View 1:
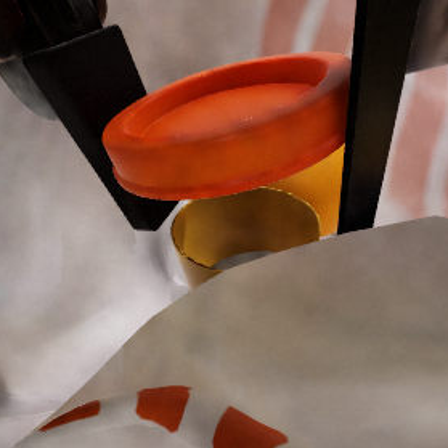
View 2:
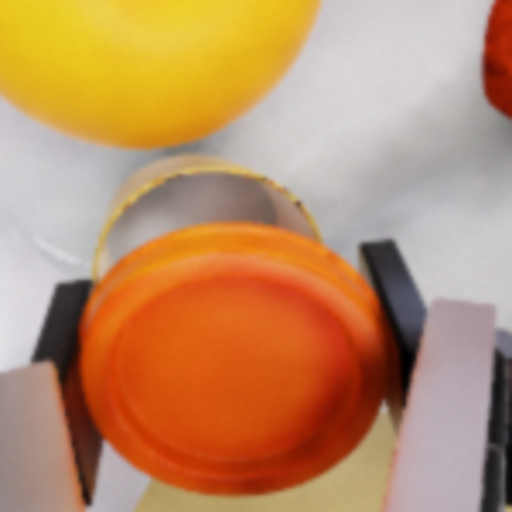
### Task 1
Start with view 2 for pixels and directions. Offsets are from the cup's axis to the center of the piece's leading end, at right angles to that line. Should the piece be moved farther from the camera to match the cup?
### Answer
No
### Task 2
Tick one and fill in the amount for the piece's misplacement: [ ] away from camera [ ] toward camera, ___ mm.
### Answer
Away from camera, 4.6 mm
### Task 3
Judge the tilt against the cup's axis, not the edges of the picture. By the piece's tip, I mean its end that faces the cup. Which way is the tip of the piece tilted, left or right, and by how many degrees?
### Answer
Right, 10 degrees
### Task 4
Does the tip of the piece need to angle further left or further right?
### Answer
Further left
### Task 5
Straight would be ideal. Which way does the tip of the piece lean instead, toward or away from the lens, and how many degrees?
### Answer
Toward the lens, 2°
